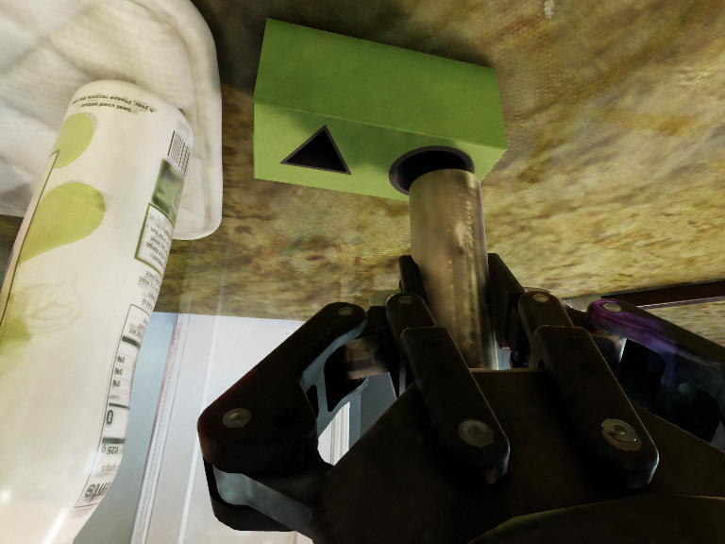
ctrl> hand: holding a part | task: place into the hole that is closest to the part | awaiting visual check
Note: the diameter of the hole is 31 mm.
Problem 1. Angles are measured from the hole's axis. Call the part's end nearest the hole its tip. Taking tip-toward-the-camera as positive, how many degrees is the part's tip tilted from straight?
4 degrees
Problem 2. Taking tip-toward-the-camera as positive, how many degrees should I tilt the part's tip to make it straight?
-4 degrees
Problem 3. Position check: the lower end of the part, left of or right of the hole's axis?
right
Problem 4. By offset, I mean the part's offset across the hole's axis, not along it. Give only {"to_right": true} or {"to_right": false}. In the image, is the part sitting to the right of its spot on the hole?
{"to_right": true}
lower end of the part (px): [444, 188]
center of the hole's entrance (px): [430, 174]
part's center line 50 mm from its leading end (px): [451, 301]
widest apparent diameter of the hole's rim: 72 px
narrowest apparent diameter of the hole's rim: 44 px
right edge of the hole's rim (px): [467, 170]
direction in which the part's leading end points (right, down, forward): [0.01, -0.94, 0.35]
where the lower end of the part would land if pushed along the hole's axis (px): [443, 173]
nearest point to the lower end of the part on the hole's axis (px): [431, 189]
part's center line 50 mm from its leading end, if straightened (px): [451, 298]
